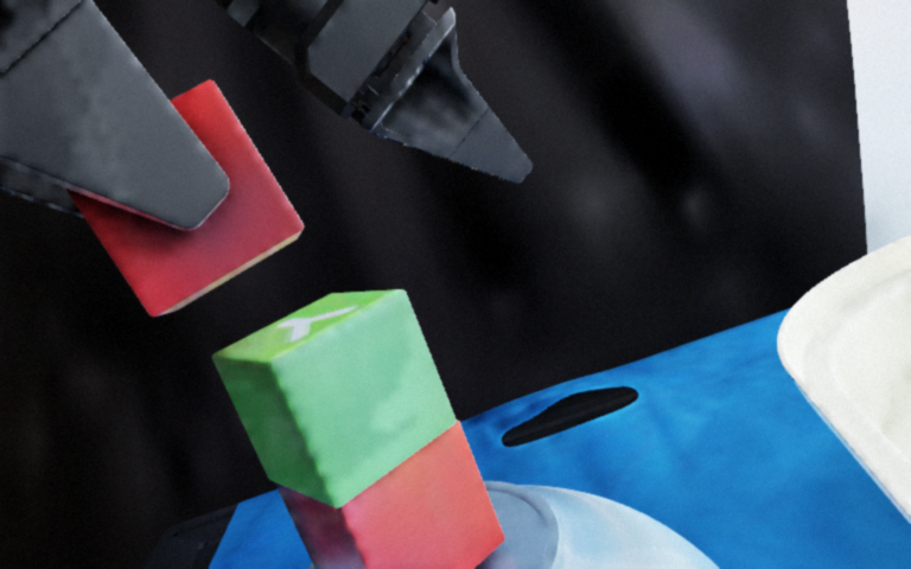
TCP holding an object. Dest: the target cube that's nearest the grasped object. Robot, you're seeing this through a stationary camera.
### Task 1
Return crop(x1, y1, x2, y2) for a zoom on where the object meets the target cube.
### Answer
crop(10, 90, 440, 520)
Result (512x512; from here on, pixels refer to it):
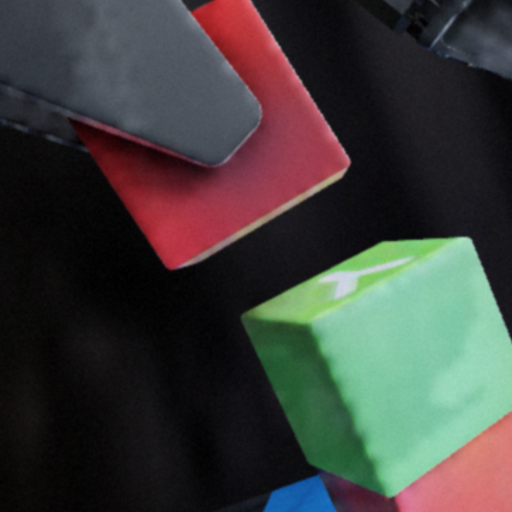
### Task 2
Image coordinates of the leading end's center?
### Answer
[267, 218]
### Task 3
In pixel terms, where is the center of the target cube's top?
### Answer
[352, 276]
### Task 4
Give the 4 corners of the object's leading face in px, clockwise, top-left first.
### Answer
[168, 272], [352, 163], [345, 175], [195, 264]
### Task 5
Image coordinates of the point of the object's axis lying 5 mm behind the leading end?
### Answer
[250, 191]
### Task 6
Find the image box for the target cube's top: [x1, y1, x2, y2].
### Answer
[236, 235, 472, 323]
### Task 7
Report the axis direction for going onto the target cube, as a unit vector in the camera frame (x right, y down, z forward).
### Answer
[0.34, 0.91, 0.23]
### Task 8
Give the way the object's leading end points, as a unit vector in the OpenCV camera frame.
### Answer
[0.51, 0.85, 0.13]
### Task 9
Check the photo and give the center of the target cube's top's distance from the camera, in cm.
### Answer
14.4 cm
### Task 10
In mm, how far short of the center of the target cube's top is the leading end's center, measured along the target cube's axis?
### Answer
13.4 mm
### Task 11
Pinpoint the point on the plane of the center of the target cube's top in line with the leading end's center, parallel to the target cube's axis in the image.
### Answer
[301, 293]
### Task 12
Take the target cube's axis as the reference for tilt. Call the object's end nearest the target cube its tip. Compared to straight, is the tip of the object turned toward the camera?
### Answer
Yes
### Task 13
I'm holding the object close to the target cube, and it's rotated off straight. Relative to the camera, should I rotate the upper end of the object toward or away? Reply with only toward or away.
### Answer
toward
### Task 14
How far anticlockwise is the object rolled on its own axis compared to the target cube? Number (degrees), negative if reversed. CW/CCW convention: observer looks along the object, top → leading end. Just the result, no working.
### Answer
-22.3
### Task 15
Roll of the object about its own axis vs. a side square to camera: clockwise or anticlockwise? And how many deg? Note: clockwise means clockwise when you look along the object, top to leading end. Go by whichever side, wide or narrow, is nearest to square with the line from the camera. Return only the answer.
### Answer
clockwise, 1.8°
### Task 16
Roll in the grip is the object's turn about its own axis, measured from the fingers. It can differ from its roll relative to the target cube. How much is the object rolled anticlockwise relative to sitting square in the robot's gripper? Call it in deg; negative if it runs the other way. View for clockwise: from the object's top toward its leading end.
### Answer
-6.4
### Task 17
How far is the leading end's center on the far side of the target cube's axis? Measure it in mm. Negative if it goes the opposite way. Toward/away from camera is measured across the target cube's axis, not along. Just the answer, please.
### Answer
3.1
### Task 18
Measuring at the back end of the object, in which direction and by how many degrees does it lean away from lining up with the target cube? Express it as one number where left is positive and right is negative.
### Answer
+8.8°
